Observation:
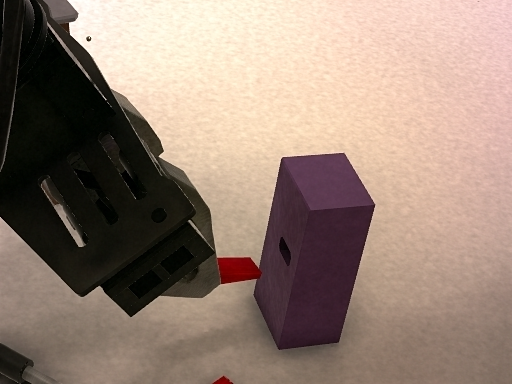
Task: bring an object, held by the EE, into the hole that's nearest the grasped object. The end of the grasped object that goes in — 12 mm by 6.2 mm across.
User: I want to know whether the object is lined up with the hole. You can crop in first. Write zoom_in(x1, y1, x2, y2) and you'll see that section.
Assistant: zoom_in(170, 170, 310, 310)
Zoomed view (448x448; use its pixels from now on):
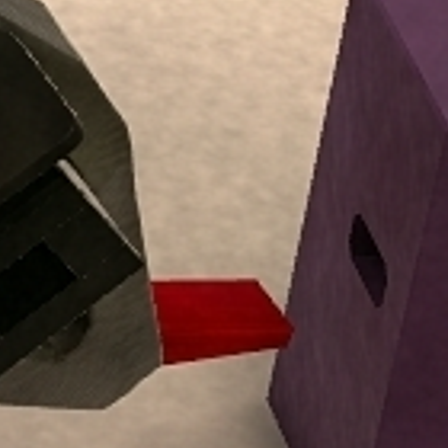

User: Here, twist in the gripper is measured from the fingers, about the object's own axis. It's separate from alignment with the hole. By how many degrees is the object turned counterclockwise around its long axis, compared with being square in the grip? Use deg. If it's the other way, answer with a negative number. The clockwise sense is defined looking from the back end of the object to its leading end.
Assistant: 0

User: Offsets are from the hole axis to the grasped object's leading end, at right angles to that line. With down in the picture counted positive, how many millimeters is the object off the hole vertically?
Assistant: 5.9 mm

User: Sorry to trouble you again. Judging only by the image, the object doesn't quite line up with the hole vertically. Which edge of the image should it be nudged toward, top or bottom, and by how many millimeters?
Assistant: Top, 5.9 mm

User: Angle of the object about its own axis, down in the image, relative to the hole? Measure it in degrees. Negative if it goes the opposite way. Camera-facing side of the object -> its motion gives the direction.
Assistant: -2

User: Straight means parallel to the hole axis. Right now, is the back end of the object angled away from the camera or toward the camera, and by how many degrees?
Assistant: Toward the camera, 16 degrees

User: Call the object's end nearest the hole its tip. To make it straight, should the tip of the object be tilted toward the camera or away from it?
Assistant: The tip should be tilted 16° toward the camera.

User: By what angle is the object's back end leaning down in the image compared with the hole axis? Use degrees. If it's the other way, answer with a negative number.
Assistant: -1

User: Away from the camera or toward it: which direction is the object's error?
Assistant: Away from the camera.

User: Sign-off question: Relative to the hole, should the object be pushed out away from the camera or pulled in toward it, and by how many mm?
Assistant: In toward the camera, 4.4 mm

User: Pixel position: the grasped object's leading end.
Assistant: (275, 313)

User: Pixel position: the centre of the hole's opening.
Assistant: (367, 260)

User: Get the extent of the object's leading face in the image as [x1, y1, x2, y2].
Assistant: [252, 278, 299, 348]

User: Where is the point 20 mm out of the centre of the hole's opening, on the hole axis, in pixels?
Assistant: (229, 274)

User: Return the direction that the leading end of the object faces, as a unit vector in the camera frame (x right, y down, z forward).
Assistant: [0.82, -0.03, 0.58]

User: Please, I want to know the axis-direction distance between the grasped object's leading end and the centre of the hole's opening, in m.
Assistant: 0.0124 m

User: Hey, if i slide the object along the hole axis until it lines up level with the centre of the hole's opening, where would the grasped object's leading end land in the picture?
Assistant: (361, 304)

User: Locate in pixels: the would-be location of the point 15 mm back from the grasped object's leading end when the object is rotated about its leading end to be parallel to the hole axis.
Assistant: (171, 323)
